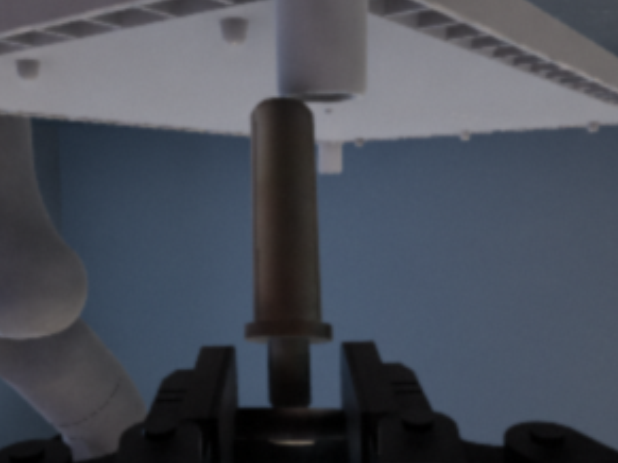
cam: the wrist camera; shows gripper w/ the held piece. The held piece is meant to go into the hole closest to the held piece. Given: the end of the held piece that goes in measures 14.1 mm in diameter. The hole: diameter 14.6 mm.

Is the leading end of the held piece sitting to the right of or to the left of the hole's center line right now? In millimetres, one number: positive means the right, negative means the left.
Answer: -9.0

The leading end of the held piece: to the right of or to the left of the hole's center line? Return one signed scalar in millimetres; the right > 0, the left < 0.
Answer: -9.0

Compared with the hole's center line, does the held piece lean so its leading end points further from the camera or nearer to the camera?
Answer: Further

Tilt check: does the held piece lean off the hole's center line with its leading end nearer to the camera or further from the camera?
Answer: Further

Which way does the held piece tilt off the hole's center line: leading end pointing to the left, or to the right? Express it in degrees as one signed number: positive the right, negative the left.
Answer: +1.1

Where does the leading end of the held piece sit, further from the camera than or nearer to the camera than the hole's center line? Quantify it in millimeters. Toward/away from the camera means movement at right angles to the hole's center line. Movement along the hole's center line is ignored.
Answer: Can't tell exactly from this view: somewhere between 14.0 mm nearer and 1.0 mm further. I'd look again from closer, or from another side.
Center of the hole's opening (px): (322,97)
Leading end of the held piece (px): (281,105)
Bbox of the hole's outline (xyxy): [288, 92, 355, 102]
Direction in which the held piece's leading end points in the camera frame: [0.00, -0.99, 0.13]
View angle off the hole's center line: 82.6°
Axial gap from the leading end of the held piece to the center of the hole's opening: 2.1 mm
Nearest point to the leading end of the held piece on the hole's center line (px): (322,107)
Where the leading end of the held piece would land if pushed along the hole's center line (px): (281,95)
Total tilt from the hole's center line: 12.7°
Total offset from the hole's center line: 10.4 mm
